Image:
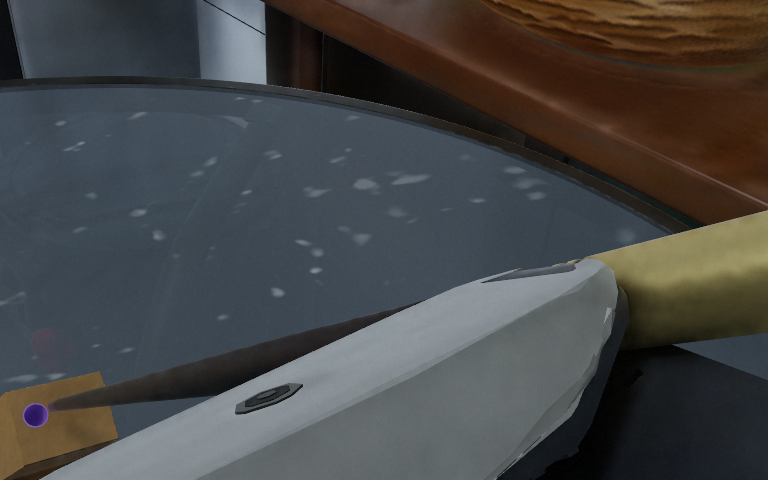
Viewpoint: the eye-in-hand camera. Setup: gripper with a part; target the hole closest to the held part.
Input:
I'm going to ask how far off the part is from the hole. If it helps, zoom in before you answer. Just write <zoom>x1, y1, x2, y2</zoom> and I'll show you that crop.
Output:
<zoom>0, 350, 110, 460</zoom>
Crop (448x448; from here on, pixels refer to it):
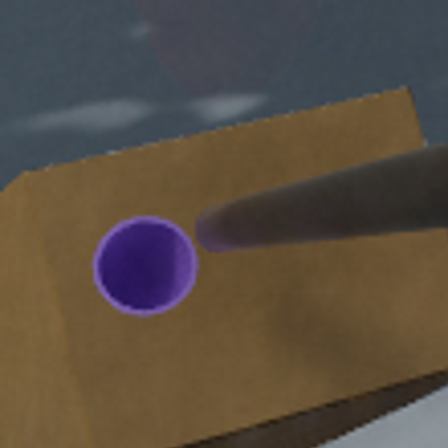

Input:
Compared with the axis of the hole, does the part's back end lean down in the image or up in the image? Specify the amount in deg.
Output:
12.4° down

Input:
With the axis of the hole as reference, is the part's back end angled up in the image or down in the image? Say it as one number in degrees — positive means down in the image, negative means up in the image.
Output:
+12.4

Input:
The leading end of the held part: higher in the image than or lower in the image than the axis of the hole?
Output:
higher

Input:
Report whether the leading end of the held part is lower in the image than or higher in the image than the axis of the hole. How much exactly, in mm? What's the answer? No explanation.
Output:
1.6 mm higher

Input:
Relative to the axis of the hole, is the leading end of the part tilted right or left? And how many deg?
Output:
2.1° right

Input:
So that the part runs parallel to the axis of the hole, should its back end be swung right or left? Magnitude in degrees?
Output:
2.1° right
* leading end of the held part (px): (217, 228)
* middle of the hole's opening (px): (145, 265)
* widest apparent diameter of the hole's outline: 94 px
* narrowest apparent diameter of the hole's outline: 88 px
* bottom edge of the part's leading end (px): (210, 252)
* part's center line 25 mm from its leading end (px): (307, 211)
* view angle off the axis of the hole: 21.4°
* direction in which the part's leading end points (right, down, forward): [-0.59, 0.22, 0.78]
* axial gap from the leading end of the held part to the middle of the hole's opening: 7.0 mm
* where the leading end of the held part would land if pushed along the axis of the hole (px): (185, 251)
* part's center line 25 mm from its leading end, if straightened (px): (339, 137)
